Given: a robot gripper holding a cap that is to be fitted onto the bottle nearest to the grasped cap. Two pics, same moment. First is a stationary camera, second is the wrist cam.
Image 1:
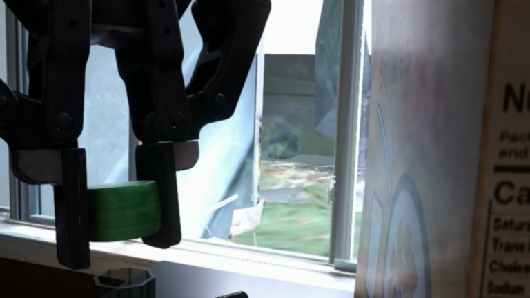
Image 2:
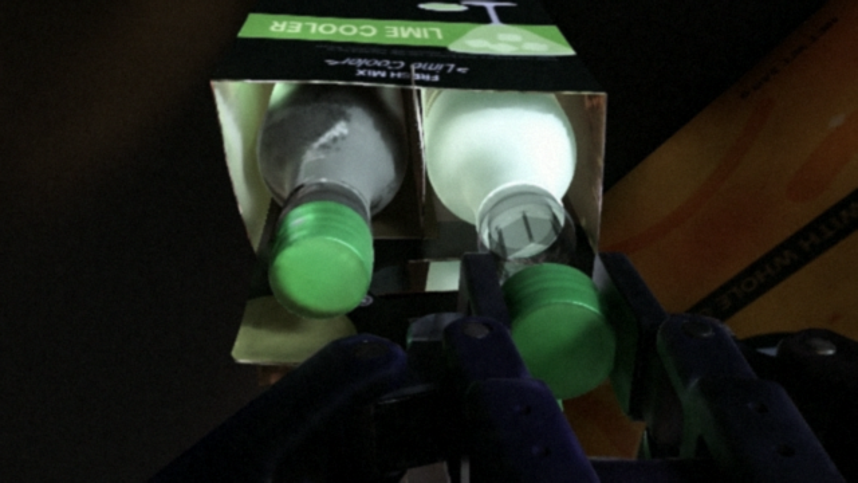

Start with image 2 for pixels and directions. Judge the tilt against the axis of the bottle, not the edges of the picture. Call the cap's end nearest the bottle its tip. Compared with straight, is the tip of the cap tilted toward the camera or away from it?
The tip is tilted 8° away from the camera.
